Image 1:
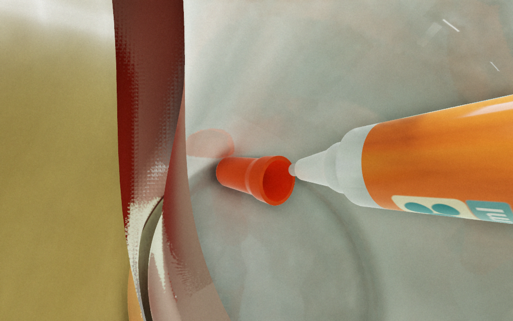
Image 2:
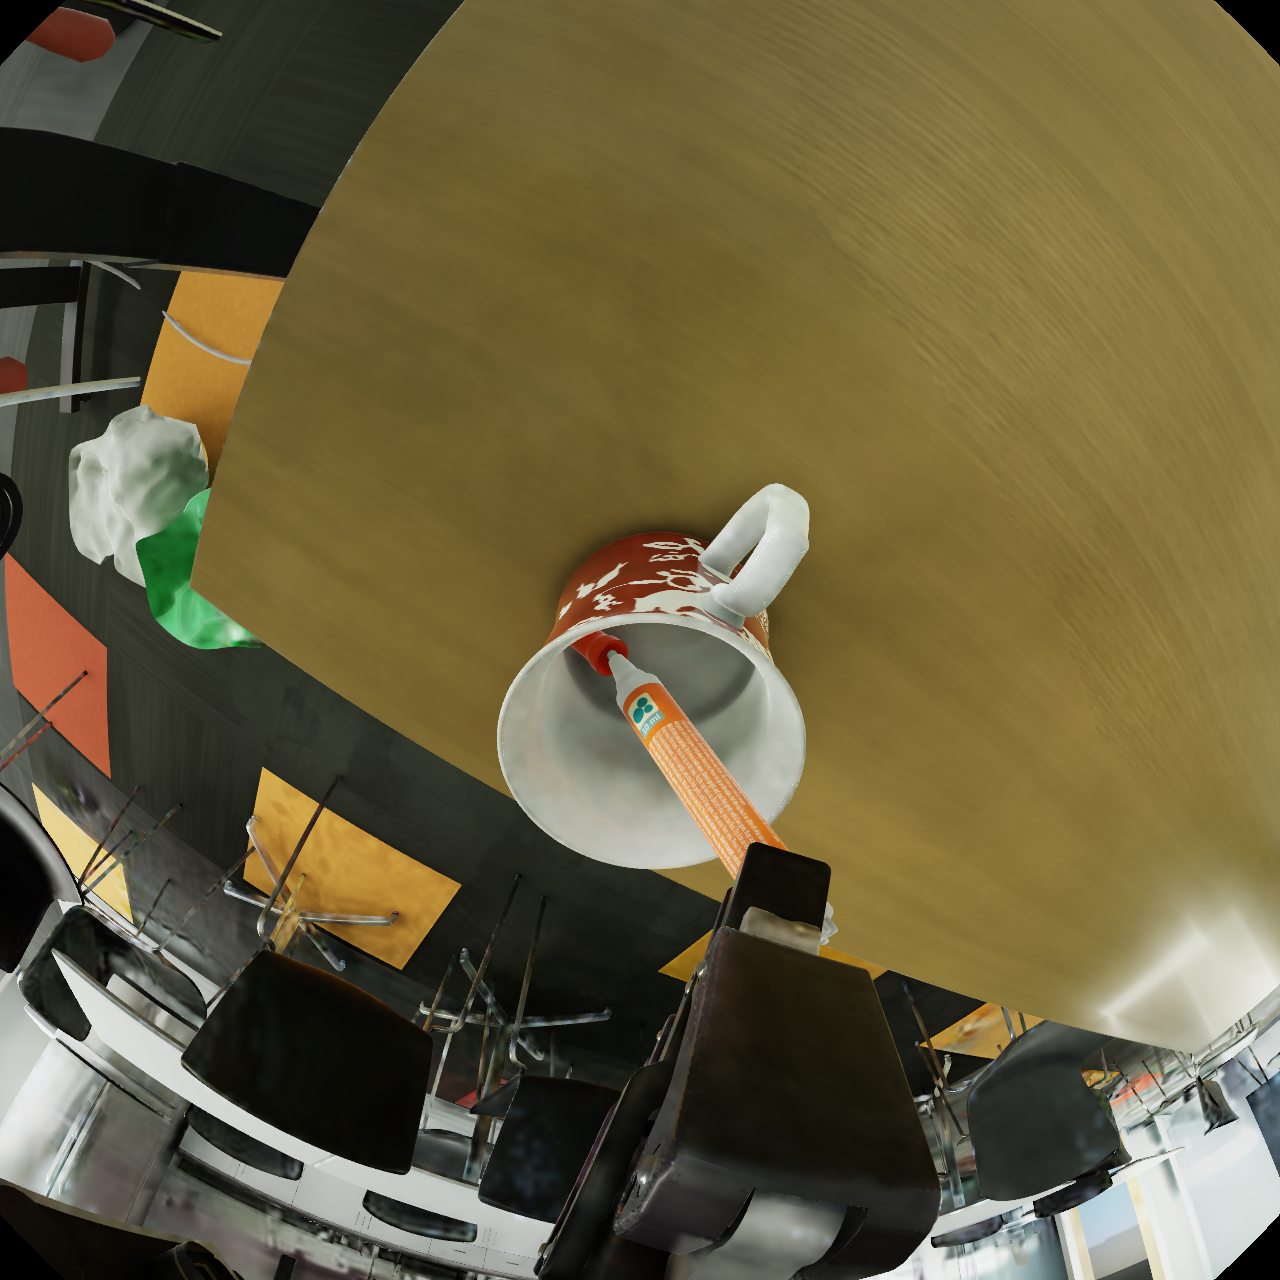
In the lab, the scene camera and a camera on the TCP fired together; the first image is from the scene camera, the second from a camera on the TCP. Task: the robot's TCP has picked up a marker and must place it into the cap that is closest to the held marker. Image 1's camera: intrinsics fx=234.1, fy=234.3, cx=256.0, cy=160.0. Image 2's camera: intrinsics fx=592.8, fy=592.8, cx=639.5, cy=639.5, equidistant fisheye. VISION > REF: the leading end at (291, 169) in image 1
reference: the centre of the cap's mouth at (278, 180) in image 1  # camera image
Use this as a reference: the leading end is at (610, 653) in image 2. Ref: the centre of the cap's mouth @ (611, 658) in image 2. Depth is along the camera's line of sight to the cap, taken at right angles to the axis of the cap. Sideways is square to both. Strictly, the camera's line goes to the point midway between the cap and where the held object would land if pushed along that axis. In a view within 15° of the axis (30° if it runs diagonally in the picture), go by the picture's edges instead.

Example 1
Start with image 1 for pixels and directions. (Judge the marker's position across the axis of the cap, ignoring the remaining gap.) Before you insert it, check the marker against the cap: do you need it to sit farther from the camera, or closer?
Closer
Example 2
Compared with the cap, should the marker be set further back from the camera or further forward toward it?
Further forward
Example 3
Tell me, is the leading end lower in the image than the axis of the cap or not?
no
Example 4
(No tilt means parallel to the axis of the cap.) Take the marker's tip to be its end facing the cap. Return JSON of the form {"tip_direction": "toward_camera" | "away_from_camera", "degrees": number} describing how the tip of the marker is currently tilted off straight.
{"tip_direction": "away_from_camera", "degrees": 12}
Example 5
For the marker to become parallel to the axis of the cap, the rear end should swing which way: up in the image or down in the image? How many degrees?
6 deg down
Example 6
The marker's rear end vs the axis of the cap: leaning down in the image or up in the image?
up
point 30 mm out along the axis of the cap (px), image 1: (381, 200)
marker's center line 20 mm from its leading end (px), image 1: (345, 167)
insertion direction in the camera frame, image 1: [-0.63, -0.07, 0.77]
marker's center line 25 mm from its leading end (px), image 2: (638, 692)
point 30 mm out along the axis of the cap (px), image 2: (660, 693)
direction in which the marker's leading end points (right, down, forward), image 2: [-0.42, -0.53, 0.74]
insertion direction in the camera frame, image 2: [-0.59, -0.38, 0.71]
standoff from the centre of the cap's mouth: 2.6 mm
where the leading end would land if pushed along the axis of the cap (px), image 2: (607, 650)
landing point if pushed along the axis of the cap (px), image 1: (285, 169)
